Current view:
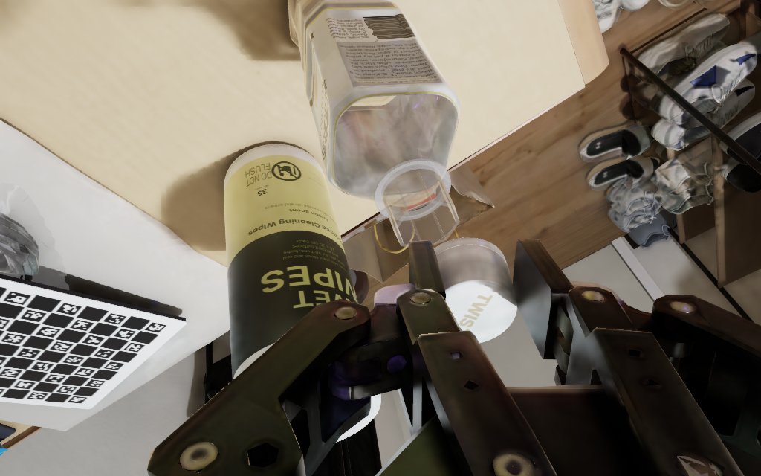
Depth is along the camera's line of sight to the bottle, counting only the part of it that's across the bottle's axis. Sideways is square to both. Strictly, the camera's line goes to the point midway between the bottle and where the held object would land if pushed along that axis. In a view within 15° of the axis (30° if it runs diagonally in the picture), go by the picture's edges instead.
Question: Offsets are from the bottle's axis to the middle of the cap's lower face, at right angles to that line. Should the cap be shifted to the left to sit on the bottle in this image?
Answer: Yes

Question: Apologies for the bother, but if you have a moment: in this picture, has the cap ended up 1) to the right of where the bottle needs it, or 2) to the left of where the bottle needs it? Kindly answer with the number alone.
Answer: 1

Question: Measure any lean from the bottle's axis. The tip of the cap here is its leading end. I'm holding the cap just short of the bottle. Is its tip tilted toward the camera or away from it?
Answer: Away from the camera.

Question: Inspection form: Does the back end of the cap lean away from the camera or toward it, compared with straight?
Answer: The back end leans 14.9° toward the camera.

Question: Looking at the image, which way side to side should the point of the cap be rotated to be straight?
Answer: Left

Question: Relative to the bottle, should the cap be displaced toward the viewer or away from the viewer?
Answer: Toward the viewer
